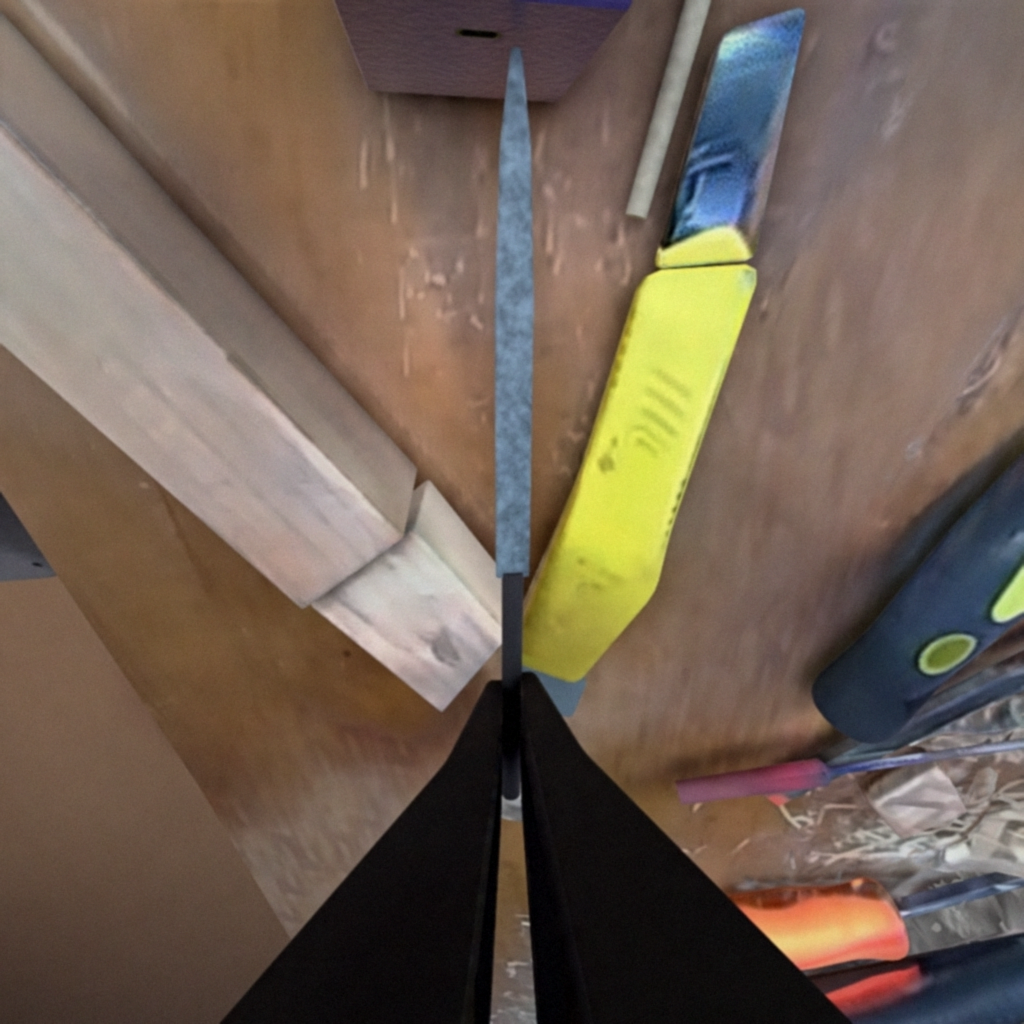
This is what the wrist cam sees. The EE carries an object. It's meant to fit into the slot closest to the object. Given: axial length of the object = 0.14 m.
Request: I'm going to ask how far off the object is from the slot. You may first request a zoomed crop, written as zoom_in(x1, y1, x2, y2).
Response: zoom_in(270, 0, 620, 350)
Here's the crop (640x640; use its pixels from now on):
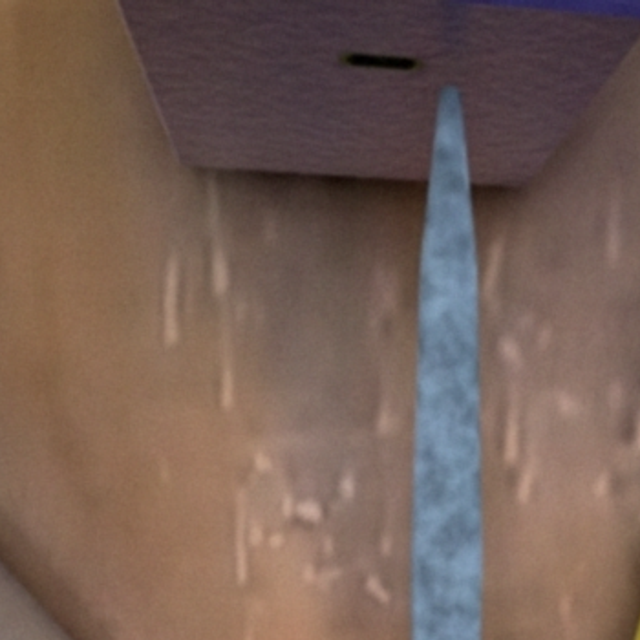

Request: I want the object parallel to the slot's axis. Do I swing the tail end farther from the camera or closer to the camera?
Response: farther

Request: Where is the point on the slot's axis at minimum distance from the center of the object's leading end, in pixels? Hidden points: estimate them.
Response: (381, 92)

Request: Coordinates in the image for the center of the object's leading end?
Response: (449, 92)

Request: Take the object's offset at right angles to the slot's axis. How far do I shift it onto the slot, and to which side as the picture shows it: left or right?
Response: 5.6 mm to the left

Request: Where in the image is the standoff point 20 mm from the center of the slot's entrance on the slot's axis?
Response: (384, 355)

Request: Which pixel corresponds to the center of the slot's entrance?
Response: (381, 61)

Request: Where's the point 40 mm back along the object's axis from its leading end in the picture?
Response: (446, 614)

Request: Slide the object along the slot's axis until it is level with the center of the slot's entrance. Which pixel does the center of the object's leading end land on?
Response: (450, 61)

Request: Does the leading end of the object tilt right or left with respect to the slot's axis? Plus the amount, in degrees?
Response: 0 degrees

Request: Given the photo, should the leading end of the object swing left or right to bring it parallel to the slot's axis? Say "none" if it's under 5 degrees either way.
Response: none

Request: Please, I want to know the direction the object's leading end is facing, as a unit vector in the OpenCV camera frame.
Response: [0.00, -0.96, -0.29]
